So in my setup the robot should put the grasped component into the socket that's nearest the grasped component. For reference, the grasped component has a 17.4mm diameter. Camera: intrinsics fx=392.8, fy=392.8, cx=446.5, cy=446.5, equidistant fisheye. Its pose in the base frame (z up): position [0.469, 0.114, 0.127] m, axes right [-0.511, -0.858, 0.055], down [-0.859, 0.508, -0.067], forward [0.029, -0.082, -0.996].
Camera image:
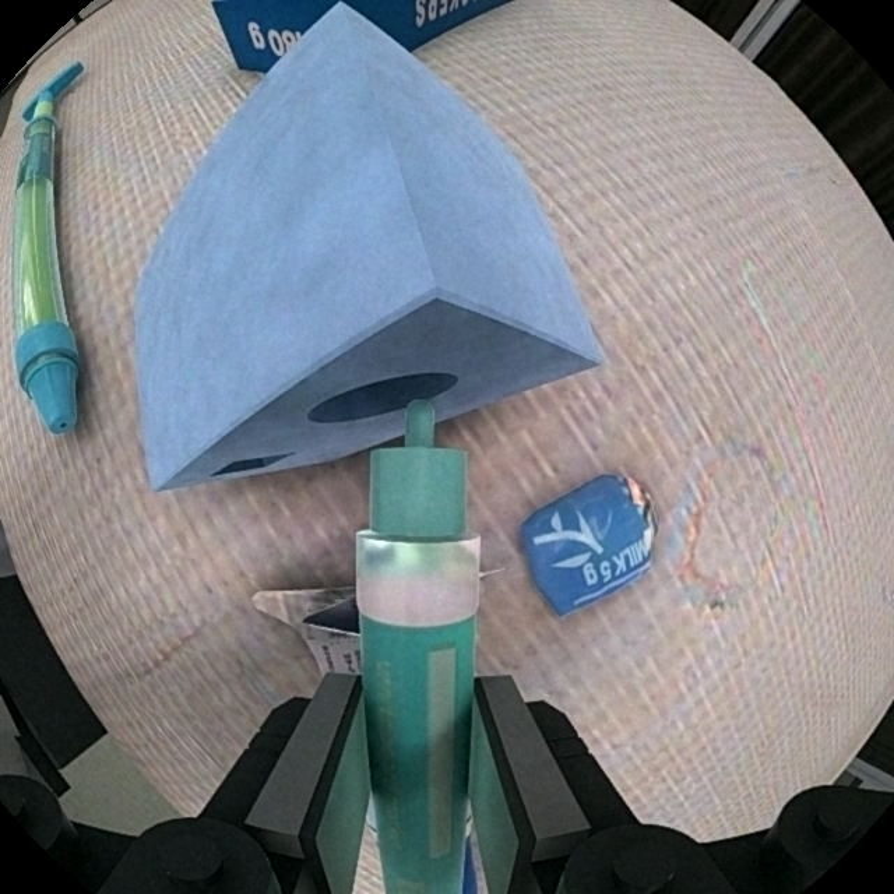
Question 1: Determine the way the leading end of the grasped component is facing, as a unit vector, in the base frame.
[0.85, -0.52, -0.03]
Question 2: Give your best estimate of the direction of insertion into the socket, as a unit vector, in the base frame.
[0.96, -0.27, 0.00]
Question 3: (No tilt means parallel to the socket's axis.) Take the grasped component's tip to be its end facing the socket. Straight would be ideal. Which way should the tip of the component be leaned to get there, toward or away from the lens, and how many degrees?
Toward the lens, 2°
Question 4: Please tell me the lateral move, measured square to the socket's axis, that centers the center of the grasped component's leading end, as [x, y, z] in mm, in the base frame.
[1.4, 5.0, 0.5]
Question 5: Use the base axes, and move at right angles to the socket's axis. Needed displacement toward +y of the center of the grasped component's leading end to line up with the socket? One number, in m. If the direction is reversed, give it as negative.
0.0050
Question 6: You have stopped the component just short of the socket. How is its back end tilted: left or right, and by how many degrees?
Left, 16°
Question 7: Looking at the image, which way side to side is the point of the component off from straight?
Right
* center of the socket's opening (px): (383, 400)
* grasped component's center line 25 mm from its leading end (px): (418, 573)
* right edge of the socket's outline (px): (457, 380)
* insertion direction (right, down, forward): [-0.26, -0.96, 0.05]
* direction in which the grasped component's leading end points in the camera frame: [0.01, -0.99, 0.10]
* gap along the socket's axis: 0.0011 m
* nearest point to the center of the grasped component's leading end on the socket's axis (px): (385, 407)
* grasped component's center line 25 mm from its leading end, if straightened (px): (466, 566)
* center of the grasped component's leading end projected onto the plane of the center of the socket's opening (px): (418, 391)
